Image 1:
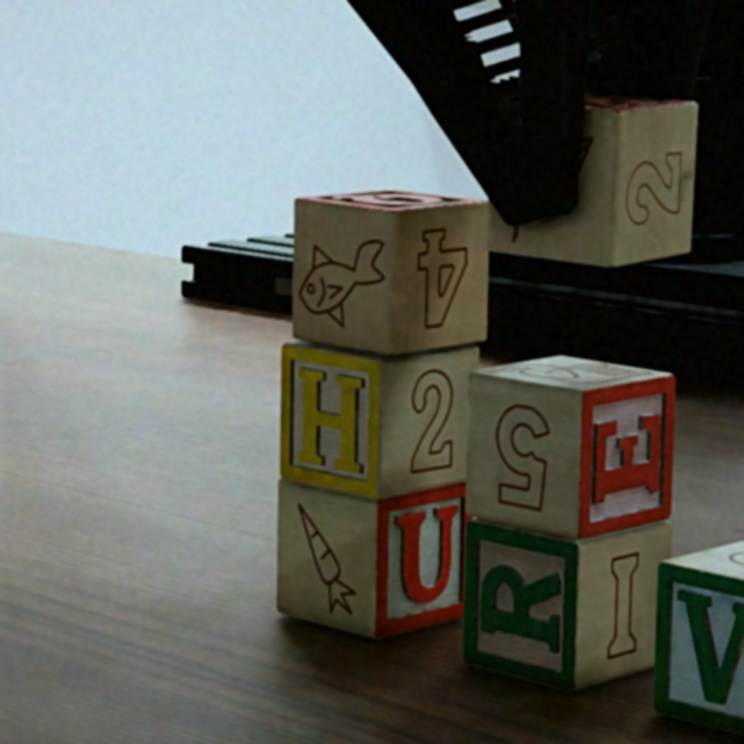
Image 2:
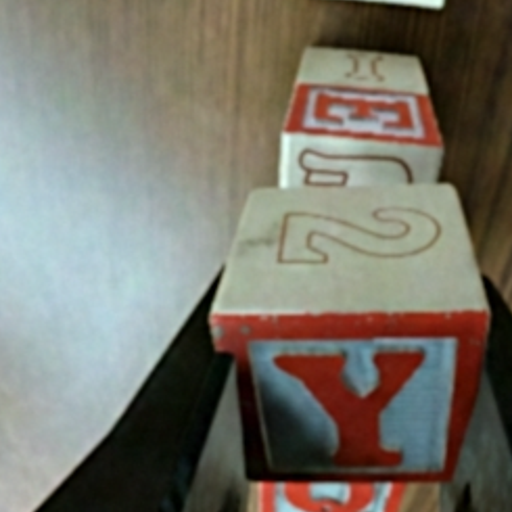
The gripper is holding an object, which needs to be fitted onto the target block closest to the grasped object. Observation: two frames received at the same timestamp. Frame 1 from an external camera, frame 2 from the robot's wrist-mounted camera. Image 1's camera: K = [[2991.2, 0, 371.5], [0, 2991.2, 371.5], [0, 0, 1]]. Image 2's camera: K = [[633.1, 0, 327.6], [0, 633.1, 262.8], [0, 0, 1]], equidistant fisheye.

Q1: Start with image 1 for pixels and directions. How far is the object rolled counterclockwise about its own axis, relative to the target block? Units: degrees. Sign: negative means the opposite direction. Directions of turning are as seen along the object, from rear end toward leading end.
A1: 7

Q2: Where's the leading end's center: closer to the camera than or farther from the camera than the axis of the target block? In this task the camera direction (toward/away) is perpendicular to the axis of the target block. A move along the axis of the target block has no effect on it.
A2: Closer

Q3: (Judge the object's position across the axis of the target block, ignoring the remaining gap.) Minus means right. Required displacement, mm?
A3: 2.6 mm

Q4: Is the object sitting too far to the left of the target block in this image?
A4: No

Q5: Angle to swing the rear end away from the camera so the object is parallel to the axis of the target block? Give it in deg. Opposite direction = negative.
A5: 1

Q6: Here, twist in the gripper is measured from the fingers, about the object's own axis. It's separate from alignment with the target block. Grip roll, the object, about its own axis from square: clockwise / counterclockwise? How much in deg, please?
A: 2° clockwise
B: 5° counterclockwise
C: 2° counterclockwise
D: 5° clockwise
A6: B

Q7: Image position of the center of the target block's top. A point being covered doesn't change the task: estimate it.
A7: (572, 371)

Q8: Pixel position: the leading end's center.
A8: (588, 252)

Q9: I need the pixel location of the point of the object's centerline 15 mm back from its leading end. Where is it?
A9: (591, 176)

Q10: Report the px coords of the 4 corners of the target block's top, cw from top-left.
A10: (465, 370), (561, 354), (678, 373), (583, 390)

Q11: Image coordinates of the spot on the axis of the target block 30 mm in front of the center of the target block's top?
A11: (576, 221)

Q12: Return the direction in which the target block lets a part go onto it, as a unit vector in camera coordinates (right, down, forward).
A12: [-0.02, 0.99, 0.17]

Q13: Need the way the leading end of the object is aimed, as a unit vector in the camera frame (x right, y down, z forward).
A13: [-0.03, 0.98, 0.18]

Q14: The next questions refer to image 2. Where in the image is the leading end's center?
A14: (354, 270)

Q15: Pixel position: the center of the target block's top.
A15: (355, 211)

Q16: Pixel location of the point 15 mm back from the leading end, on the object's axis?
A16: (353, 331)

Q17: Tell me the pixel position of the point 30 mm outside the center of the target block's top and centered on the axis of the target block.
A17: (353, 309)

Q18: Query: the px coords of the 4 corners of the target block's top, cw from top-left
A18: (281, 131), (444, 146), (419, 281), (276, 269)

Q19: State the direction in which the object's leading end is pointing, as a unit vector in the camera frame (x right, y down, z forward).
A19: [0.04, -0.55, 0.84]

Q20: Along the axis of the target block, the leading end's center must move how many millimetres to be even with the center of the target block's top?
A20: 24.1 mm

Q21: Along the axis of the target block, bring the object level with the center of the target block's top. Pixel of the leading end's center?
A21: (355, 196)

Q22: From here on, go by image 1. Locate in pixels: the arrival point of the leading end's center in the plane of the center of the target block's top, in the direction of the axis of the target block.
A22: (585, 373)
